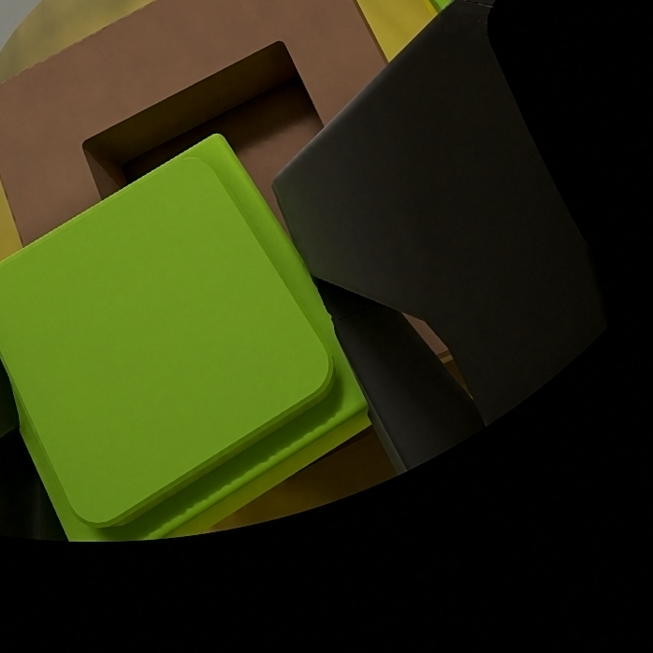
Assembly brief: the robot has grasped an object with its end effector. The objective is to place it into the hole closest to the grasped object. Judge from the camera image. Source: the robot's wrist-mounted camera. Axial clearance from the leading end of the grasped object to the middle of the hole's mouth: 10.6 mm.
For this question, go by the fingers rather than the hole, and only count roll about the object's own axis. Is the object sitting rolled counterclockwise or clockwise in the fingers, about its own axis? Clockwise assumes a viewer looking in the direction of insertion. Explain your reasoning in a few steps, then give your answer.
Across its leading end, its midline runs from x=79, y=439 to x=312, y=295
Square in the fingers, that would run from x=71, y=418 to x=322, y=315
So it's rolled about 10° counterclockwise
Answer: counterclockwise

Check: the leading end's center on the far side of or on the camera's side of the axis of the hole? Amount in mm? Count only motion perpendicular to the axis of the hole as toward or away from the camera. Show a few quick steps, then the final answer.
Leading end at x=197, y=366, hole at x=222, y=193
Gap along the axis ≈ 10.6 mm
Pushed straight in, it lands at x=223, y=366
Its miss has a component of 57.6 px towards the camera
Scale that way ≈ 7.21 px/mm
Offset = 57.6 / 7.21 = 8.0 mm
Answer: camera's side, 8.0 mm

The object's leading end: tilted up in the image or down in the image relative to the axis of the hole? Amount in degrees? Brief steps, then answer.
Leading end at x=197, y=366
20 mm back along its center line: x=156, y=335
If it were straight, that would be at x=131, y=366
The difference has a component of 37.7 px up in the image
At about 10.71 px/mm, that's 37.7 / 10.71 = 3.5 mm
Its back end leans asin(3.5 / 20) = 10° that way, so its leading end points down in the image
Answer: down, 10 degrees

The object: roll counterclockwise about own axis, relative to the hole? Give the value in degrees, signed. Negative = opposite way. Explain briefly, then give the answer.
Across its leading end, its midline runs from x=79, y=439 to x=312, y=295
Matched to the hole, that would run from x=72, y=420 to x=322, y=313
So it's rolled about 9° counterclockwise
Answer: 9

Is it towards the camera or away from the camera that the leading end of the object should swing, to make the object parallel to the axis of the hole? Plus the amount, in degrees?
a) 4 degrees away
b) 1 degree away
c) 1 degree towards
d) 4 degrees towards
d

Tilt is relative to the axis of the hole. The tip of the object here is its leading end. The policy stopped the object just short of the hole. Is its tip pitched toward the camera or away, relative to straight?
Its tip is pitched away from the camera.

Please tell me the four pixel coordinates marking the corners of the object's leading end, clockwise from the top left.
x=24, y=324, x=245, y=190, x=388, y=414, x=142, y=570

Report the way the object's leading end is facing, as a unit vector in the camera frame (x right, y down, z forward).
[0.14, 0.36, 0.92]

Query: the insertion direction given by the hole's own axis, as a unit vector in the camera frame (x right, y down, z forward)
[0.26, 0.21, 0.94]

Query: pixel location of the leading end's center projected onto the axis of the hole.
x=197, y=176

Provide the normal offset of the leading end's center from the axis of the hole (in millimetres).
22.9 mm
